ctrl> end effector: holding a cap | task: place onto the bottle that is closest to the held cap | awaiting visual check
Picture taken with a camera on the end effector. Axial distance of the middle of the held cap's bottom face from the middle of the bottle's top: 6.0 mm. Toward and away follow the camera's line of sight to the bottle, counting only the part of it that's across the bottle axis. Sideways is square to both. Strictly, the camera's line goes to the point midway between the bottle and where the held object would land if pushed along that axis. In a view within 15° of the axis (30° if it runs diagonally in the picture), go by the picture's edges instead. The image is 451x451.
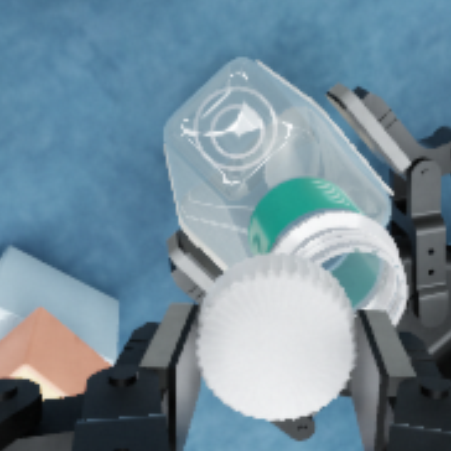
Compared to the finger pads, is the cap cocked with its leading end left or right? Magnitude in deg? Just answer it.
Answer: 0°
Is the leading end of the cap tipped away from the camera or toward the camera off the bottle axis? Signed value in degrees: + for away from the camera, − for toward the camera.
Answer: 11
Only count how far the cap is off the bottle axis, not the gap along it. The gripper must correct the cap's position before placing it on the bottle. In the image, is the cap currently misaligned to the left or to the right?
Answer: To the left
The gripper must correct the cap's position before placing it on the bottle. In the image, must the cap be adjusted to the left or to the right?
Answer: To the right
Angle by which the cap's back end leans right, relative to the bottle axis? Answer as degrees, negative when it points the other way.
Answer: -8
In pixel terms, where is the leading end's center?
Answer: (276, 324)
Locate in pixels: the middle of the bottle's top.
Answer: (350, 301)
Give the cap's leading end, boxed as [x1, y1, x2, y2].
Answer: [199, 251, 353, 393]
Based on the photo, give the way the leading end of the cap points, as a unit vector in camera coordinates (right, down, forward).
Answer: [0.02, -0.27, 0.96]
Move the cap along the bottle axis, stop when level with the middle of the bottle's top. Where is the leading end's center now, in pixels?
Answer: (271, 313)
